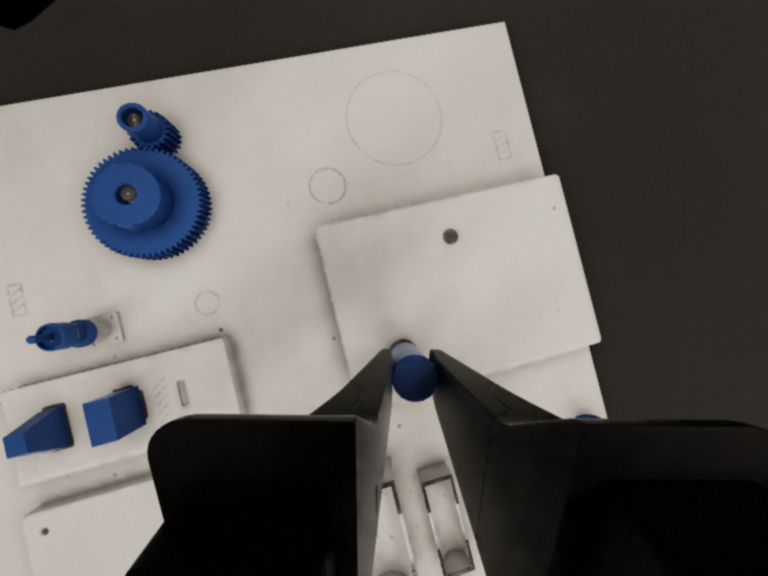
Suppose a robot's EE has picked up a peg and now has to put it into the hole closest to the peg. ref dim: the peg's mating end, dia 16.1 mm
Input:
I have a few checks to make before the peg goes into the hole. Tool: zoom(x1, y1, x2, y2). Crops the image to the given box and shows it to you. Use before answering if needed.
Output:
zoom(370, 310, 470, 410)
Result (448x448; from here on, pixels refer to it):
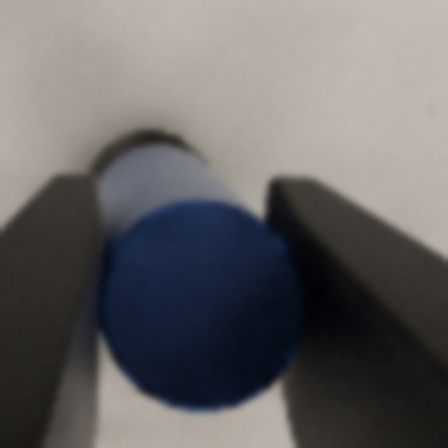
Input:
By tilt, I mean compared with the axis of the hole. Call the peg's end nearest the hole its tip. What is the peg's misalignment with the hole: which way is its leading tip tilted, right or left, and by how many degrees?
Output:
Right, 5.0 degrees
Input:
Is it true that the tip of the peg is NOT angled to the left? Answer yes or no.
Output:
yes
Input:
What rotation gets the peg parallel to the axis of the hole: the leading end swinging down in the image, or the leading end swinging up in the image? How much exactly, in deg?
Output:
Up, 5.1°
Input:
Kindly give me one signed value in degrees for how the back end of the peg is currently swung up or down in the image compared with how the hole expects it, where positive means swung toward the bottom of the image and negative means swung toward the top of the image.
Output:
-5.1°
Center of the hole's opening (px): [149, 197]
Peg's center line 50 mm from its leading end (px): [202, 303]
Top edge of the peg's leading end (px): [158, 143]
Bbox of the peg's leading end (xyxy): [92, 144, 225, 280]
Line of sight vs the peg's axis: 8.7°
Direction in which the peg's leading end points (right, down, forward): [0.02, 0.12, 0.99]
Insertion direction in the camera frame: [-0.07, 0.04, 1.00]
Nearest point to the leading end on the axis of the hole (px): [158, 211]
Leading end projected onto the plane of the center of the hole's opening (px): [149, 198]
